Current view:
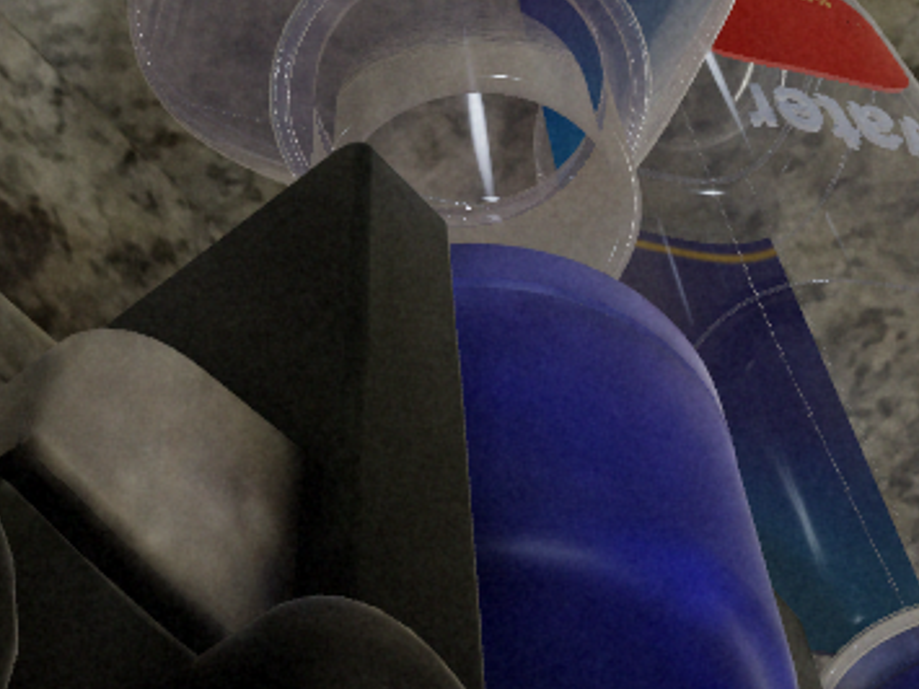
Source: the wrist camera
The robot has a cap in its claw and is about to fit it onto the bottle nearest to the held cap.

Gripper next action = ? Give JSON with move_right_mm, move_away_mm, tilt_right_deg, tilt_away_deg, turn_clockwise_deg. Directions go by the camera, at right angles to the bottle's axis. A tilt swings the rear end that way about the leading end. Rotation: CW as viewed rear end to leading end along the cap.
{"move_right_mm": 2.2, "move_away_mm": 0.5, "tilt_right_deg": 1, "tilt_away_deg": 4, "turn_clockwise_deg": 0}
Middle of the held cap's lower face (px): [467, 464]
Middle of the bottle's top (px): [475, 219]
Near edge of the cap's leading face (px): [442, 240]
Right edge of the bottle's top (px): [643, 201]
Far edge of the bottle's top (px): [488, 353]
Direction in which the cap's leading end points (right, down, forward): [0.00, -0.43, 0.90]
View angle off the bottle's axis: 33 degrees
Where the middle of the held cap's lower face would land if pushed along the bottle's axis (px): [445, 217]
